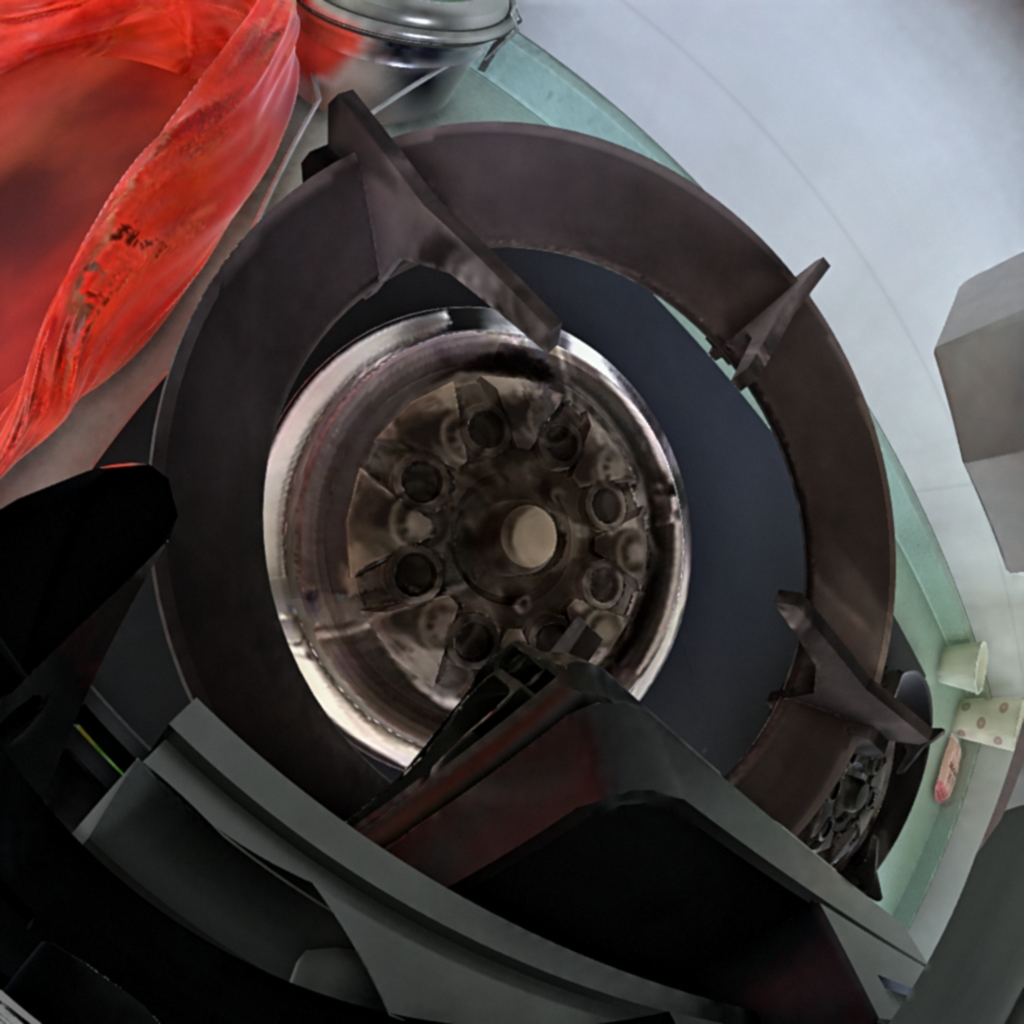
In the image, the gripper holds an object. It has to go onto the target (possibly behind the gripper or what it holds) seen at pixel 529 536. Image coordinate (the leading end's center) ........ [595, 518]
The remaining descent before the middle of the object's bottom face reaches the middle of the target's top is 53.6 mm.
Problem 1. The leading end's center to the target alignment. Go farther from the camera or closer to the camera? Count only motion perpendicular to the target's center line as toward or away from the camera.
Farther
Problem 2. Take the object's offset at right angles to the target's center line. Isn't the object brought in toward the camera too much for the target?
Yes
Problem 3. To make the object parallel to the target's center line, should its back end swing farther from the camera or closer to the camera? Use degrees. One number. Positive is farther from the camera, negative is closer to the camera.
+1
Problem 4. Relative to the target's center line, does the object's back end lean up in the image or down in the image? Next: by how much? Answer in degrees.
9° up
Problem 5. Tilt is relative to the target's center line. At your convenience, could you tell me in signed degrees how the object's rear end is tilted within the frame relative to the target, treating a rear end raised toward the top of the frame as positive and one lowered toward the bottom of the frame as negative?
+9°
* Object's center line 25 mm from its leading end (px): [640, 498]
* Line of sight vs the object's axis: 35°
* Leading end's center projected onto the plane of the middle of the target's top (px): [521, 529]
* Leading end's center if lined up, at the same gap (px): [604, 527]
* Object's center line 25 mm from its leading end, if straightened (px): [644, 511]
